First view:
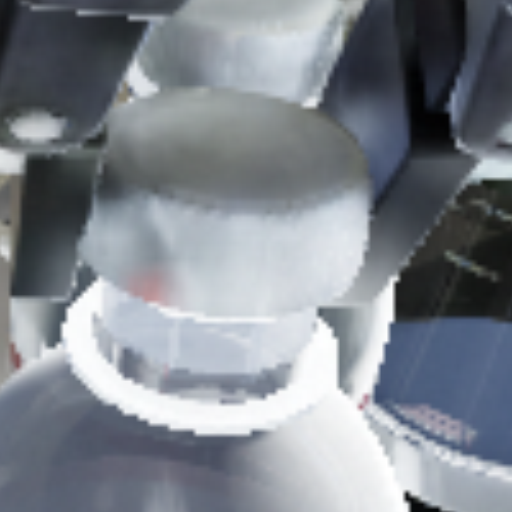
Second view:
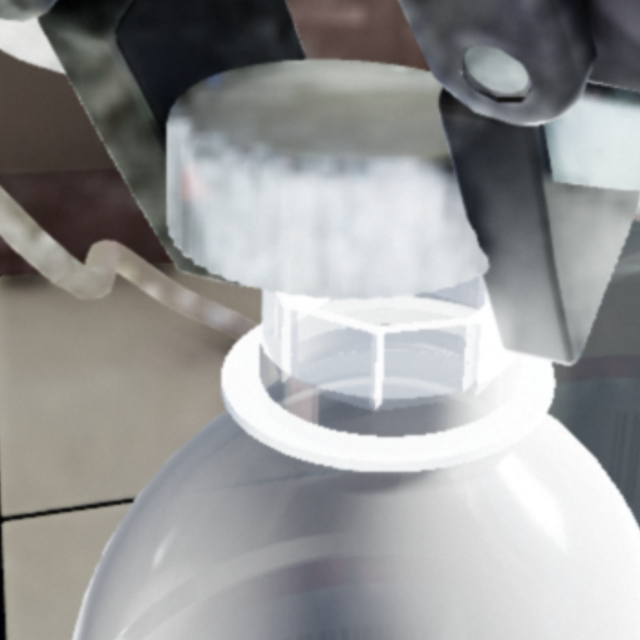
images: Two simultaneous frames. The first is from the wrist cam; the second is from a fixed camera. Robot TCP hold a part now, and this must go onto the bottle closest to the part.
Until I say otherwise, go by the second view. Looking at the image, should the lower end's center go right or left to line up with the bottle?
right

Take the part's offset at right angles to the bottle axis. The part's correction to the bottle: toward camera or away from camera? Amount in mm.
Away from camera, 5.4 mm.

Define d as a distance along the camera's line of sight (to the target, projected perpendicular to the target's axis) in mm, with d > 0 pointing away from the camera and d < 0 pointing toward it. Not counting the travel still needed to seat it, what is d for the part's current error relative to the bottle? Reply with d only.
-5.4

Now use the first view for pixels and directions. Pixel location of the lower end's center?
[214, 241]

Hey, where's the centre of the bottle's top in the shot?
[212, 261]

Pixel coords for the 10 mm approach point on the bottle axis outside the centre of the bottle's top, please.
[225, 184]

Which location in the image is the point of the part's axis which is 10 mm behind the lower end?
[227, 157]

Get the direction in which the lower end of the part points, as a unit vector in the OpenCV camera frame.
[0.00, 0.81, 0.59]

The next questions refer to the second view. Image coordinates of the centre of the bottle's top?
[395, 272]

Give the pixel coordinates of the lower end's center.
[346, 226]

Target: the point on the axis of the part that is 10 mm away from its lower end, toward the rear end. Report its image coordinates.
[349, 121]

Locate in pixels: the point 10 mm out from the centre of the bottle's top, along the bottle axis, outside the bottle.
[399, 175]

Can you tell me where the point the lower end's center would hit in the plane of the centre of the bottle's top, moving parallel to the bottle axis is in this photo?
[344, 297]

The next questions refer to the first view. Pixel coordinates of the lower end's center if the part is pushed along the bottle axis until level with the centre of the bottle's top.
[205, 296]

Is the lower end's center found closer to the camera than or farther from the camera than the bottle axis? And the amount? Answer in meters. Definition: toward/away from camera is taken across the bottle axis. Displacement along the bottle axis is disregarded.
0.0071 m closer

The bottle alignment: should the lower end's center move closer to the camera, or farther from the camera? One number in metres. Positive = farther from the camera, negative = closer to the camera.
+0.0071
